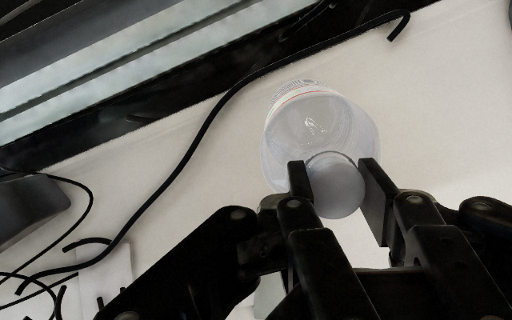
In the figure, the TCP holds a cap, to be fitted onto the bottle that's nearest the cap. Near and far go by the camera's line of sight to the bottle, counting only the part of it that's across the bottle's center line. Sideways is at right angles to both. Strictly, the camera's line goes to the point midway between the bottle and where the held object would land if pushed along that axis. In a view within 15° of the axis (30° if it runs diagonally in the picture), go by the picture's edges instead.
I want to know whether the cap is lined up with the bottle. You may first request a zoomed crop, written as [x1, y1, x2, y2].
[280, 120, 380, 220]
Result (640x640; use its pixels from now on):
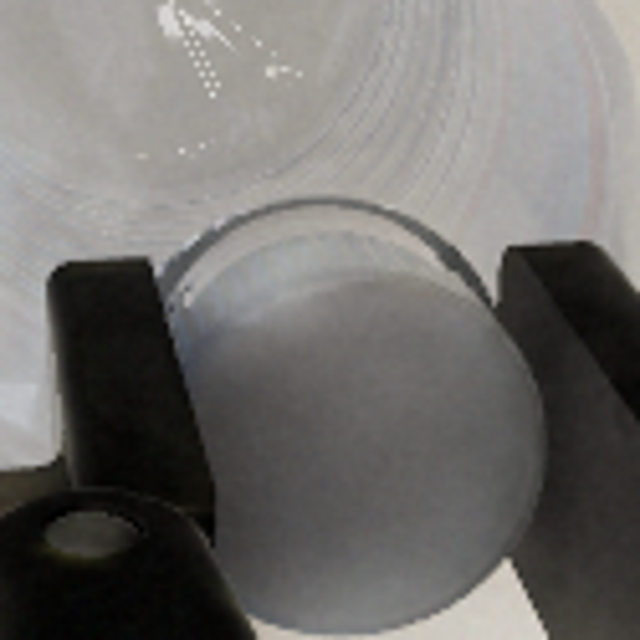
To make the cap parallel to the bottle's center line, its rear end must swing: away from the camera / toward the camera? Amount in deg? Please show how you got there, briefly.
If it were straight, the cap would be seen about 20° from end-on
It's seen about 21° from end-on
Its rear end leans 21 - 20 = 1° away from the camera, so its leading end points toward the camera
Answer: toward, 1°
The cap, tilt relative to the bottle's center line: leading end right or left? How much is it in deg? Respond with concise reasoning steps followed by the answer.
Leading end at (310, 380)
10 mm back along its center line: (335, 428)
If it were straight, that would be at (328, 427)
The difference has a component of 5.5 px right
At about 15.13 px/mm, that's 5.5 / 15.13 = 0.4 mm
Its rear end leans asin(0.4 / 10) = 2° that way, so its leading end points left
Answer: left, 2°
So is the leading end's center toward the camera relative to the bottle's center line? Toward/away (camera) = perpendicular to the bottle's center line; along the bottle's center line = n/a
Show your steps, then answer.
Leading end at (310, 380), bottle at (304, 337)
Gap along the axis ≈ 3.7 mm
Pushed straight on, it lands at (303, 364)
Its miss has a component of 24.5 px away from the camera
Scale that way ≈ 13.16 px/mm
Offset = 24.5 / 13.16 = 1.9 mm
Answer: no
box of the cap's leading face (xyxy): [115, 192, 505, 560]
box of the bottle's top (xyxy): [141, 178, 470, 490]
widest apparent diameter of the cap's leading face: 393 px
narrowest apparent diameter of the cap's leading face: 362 px
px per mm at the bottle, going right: 14.0
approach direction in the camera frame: [0.06, -0.27, 0.96]
